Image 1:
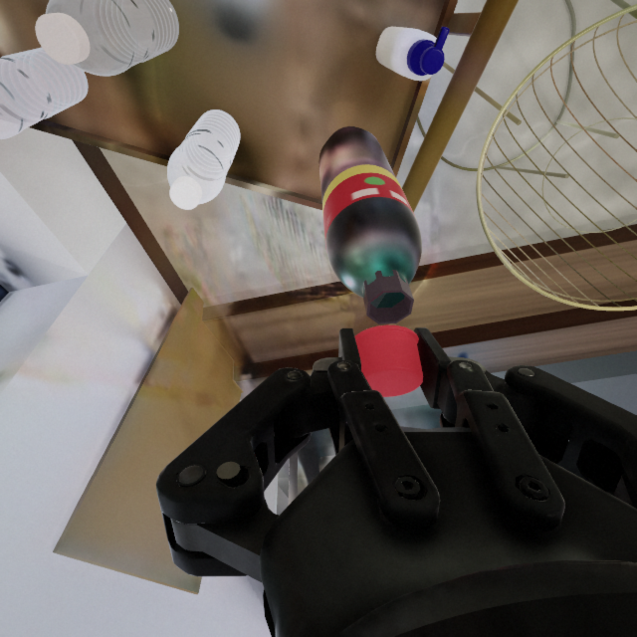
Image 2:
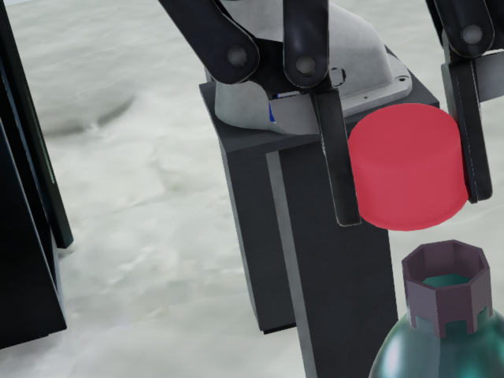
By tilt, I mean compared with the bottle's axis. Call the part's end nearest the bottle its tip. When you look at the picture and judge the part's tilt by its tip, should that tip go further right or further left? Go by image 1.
The tip should go further left.
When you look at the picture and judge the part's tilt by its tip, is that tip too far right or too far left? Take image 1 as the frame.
The tip is too far right.
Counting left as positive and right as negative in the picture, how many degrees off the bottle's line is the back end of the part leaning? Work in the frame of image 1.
5°
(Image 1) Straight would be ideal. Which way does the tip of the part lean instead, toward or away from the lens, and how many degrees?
Toward the lens, 8°
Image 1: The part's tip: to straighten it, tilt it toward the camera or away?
Away, by 8°.
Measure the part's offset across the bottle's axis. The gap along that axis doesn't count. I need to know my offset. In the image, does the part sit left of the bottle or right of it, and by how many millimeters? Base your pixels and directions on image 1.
Left of it, 7.4 mm
